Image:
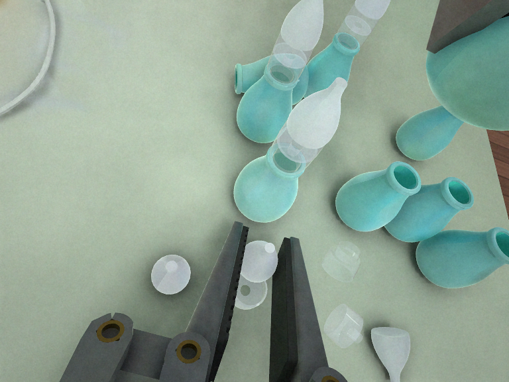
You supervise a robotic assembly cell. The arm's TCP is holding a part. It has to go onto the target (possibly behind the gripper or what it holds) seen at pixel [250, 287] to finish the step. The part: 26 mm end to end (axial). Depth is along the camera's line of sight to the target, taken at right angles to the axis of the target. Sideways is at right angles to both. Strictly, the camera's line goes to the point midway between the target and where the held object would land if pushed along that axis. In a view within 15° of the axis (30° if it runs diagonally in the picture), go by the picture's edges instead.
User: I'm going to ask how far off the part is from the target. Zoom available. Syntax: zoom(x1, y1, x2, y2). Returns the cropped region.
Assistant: zoom(190, 220, 320, 350)
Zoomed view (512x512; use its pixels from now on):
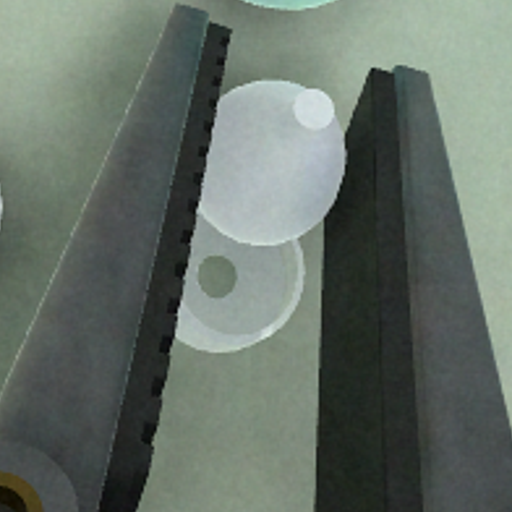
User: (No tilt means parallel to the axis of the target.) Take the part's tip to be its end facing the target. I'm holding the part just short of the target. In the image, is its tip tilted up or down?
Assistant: Down
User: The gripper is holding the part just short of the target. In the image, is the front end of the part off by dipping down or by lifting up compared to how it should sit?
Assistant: down
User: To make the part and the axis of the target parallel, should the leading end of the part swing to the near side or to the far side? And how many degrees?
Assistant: 1 degree to the near side
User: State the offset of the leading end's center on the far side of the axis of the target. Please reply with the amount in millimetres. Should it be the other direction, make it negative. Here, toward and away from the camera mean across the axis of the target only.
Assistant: 5.8
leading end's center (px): [259, 168]
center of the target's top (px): [237, 266]
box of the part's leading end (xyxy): [184, 94, 332, 247]
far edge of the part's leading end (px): [320, 132]
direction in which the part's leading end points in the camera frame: [-0.23, 0.47, 0.85]
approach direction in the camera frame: [-0.27, 0.42, 0.87]
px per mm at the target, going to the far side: 7.3
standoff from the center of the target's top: 10.5 mm
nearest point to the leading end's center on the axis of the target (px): [258, 256]
